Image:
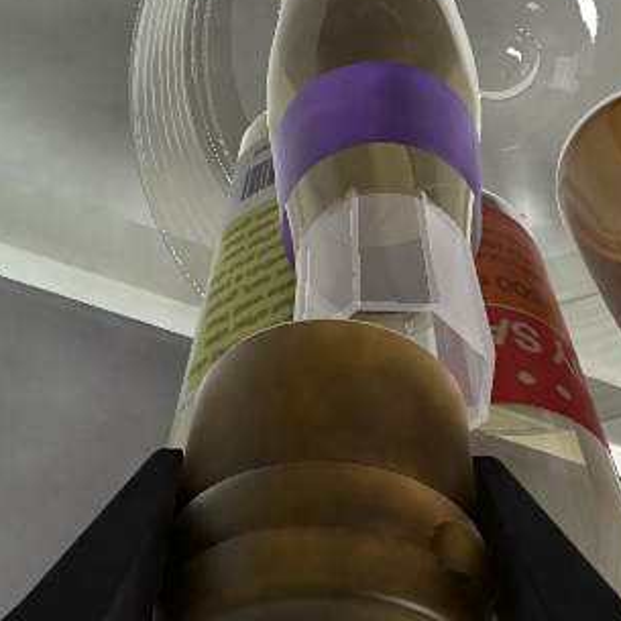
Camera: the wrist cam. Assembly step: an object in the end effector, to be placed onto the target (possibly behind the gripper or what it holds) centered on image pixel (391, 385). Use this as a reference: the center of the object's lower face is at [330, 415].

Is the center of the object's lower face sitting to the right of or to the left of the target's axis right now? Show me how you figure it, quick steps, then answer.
Leading end at [330, 415], target at [391, 385]
Gap along the axis ≈ 6.7 mm
Pushed straight on, it lands at [330, 380]
Its miss has a component of 60.1 px to the left
Scale that way ≈ 7.56 px/mm
Offset = 60.1 / 7.56 = 7.9 mm
Answer: left

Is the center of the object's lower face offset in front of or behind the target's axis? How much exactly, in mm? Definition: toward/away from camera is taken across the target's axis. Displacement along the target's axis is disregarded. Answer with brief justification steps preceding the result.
Leading end at [330, 415], target at [391, 385]
Gap along the axis ≈ 6.7 mm
Pushed straight on, it lands at [330, 380]
Its miss has a component of 5.9 px toward the viewer
Scale that way ≈ 5.97 px/mm
Offset = 5.9 / 5.97 = 1.0 mm
Answer: 1.0 mm in front

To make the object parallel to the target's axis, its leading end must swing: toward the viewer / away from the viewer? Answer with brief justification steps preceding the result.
If it were straight, the object would be seen about 42° from end-on
It's seen about 49° from end-on
Its rear end leans 49 - 42 = 7° away from the viewer, so its leading end points toward the viewer
Answer: away

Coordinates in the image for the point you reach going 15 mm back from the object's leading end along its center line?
[326, 521]

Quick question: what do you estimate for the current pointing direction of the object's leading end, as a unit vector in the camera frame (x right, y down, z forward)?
[0.03, -0.52, 0.85]

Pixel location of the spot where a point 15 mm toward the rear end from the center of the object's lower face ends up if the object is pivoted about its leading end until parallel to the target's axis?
[327, 511]
